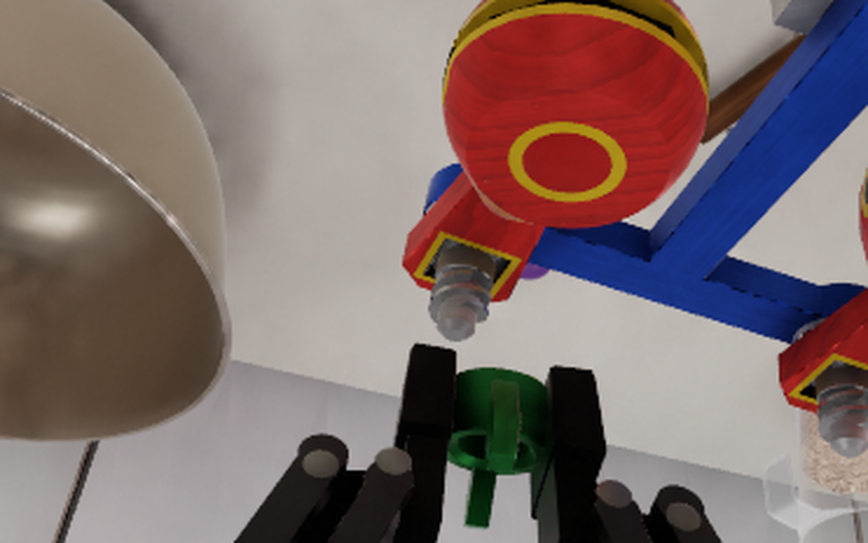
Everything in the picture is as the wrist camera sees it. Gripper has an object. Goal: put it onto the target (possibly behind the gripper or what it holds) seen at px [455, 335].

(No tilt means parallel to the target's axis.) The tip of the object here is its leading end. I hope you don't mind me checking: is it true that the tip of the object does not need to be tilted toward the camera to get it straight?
Yes

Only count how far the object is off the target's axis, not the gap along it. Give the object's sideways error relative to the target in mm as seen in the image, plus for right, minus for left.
+8 mm

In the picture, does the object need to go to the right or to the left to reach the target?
It needs to go to the left.

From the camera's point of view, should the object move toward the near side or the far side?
Toward the far side.

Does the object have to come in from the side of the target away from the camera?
No

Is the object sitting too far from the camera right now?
No
